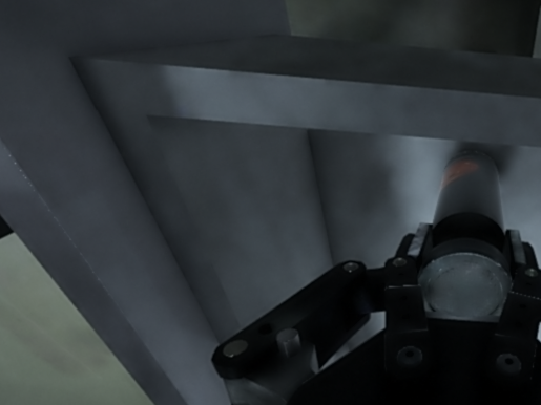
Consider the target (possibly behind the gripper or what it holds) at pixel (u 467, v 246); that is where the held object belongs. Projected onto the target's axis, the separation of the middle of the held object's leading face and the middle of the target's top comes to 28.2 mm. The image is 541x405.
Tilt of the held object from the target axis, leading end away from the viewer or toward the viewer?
Away
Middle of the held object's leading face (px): (465, 277)
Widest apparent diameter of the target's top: 78 px
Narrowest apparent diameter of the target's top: 63 px
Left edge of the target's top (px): (428, 244)
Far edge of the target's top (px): (466, 276)
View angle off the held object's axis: 35.6°
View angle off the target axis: 34.1°
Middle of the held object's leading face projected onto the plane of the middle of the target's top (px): (466, 242)
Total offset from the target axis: 2 mm
